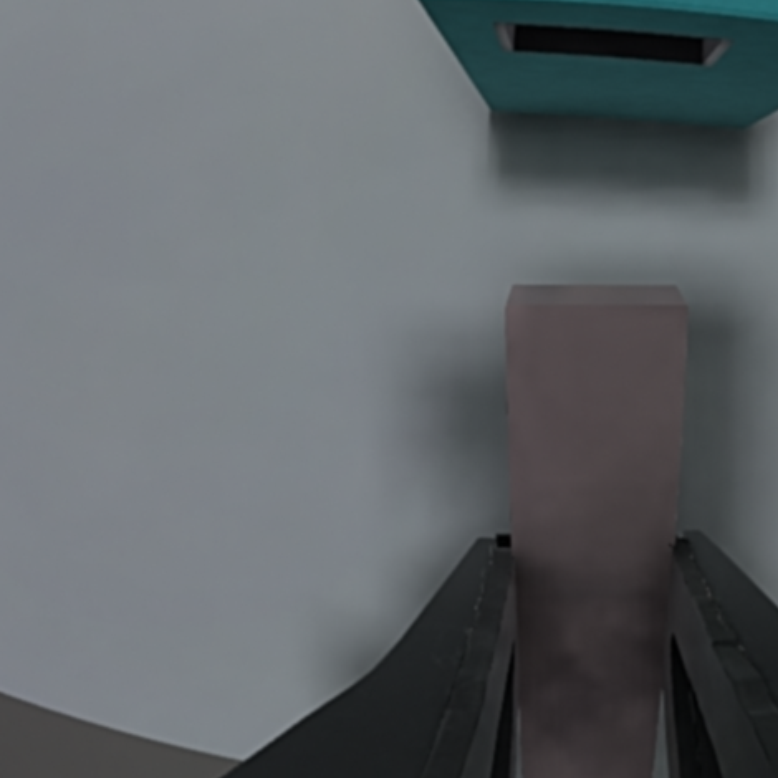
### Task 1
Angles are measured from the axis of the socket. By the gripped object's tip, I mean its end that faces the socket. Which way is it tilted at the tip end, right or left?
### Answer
left

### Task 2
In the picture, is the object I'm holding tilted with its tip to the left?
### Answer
Yes

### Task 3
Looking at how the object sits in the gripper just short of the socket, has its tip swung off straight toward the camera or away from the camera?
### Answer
Its tip has swung 9.4° toward the camera.

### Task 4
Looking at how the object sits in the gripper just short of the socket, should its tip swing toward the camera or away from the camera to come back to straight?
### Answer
Its tip should swing 9.4° away from the camera.

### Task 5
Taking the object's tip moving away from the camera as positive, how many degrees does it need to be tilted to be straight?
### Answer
9.4°
